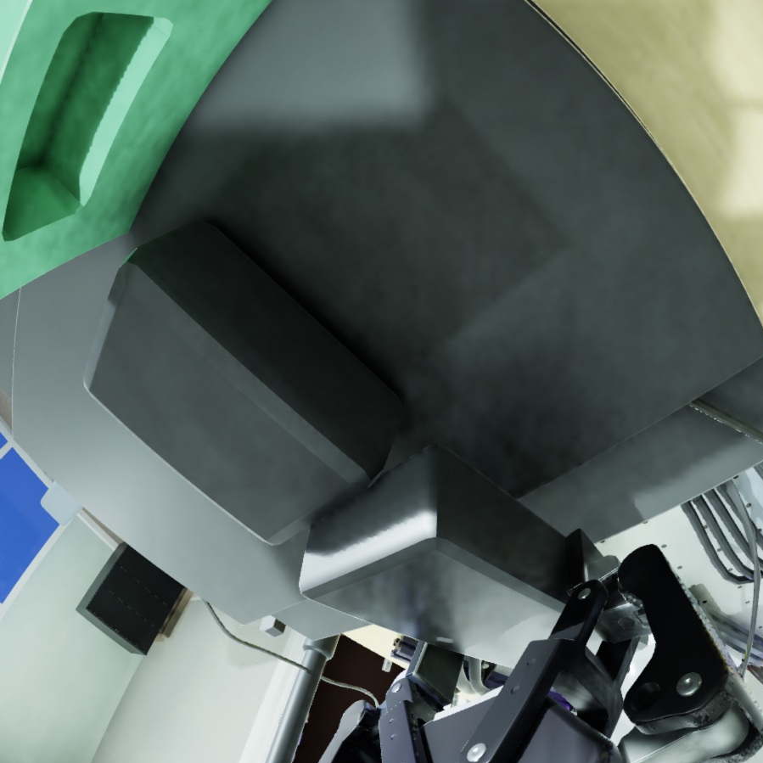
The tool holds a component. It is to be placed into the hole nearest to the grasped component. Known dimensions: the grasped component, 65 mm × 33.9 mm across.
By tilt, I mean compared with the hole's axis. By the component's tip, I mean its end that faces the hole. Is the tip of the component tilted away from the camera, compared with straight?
No

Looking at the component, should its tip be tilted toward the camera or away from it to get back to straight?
away

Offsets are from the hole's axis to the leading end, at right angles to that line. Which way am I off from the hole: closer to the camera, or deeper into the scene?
Deeper into the scene.

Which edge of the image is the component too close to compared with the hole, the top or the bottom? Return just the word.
bottom
